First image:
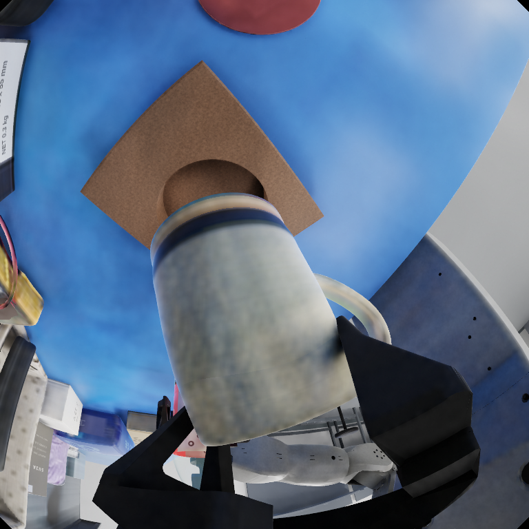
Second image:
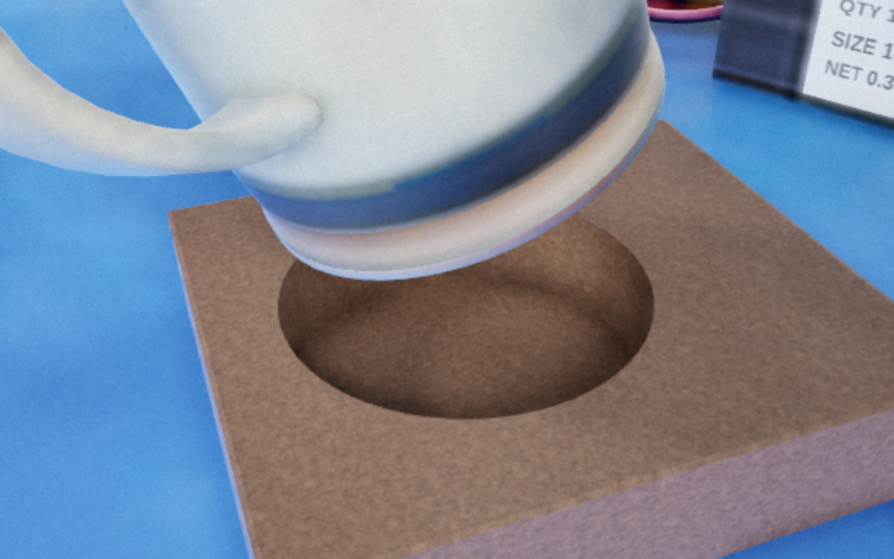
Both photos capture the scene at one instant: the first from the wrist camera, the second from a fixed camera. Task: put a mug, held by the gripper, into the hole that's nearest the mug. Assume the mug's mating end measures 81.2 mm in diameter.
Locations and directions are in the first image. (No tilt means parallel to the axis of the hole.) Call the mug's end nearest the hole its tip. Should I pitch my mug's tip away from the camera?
Yes.

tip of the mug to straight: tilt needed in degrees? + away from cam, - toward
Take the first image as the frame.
+16°

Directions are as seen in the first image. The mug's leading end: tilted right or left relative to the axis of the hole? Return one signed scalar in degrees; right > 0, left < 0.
-14

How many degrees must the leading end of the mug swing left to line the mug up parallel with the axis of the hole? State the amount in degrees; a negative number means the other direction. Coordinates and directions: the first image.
-14

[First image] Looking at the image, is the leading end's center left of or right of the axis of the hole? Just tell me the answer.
right

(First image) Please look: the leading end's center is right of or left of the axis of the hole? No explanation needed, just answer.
right
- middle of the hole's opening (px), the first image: [212, 214]
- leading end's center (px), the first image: [218, 246]
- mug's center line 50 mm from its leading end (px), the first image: [245, 323]
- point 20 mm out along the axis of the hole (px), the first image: [212, 228]
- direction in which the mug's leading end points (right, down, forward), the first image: [-0.35, -0.80, 0.49]
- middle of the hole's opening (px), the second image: [465, 289]
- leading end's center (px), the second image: [457, 129]
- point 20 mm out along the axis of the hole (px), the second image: [465, 211]
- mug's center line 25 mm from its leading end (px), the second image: [408, 18]
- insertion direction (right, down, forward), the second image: [0.01, 0.82, 0.58]
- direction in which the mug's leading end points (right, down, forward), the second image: [0.36, 0.69, 0.63]
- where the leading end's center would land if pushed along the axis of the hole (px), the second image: [459, 299]
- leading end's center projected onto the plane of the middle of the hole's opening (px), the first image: [218, 214]
